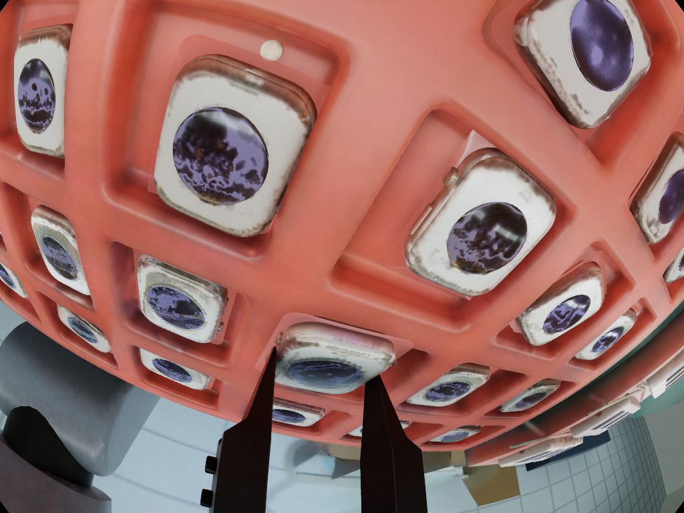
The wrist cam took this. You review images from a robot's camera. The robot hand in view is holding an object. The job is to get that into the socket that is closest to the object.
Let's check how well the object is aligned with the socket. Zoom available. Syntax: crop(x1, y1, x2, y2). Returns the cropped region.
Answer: crop(200, 120, 580, 500)
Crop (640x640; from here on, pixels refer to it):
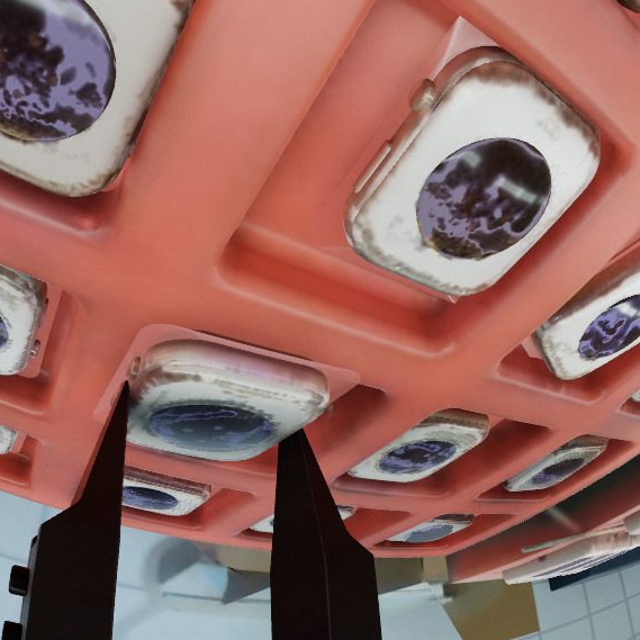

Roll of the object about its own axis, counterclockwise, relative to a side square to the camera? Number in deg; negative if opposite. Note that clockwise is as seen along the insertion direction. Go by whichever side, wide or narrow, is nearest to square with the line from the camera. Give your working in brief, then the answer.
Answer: Across its leading end, its midline runs from [127, 366] to [290, 404]
Square to the camera, that would run from [125, 381] to [301, 391]
So it's rolled about 21° clockwise
=> -21

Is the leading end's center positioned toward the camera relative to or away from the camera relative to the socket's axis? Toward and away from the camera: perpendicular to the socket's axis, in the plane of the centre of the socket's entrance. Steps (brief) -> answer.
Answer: Leading end at [213, 388], socket at [241, 424]
Gap along the axis ≈ 2.4 mm
Pushed straight in, it lands at [214, 378]
Its miss has a component of 43.6 px toward the camera
Scale that way ≈ 2.07 px/mm
Offset = 43.6 / 2.07 = 21.1 mm
=> toward

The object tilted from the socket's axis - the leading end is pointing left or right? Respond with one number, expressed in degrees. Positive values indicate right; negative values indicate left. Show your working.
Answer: Leading end at [213, 388]
10 mm back along its center line: [211, 430]
If it were straight, that would be at [210, 428]
The difference has a component of 0.5 px right
At about 4.83 px/mm, that's 0.5 / 4.83 = 0.1 mm
Its back end leans asin(0.1 / 10) = 1° that way, so its leading end points left
=> -1

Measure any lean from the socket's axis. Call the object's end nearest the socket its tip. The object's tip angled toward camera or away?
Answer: toward

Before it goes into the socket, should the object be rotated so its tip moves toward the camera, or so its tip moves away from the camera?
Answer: It should be rotated so its tip moves away from the camera.

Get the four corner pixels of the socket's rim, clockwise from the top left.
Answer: [170, 329], [402, 394], [284, 478], [106, 438]

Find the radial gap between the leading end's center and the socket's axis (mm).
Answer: 22.2 mm
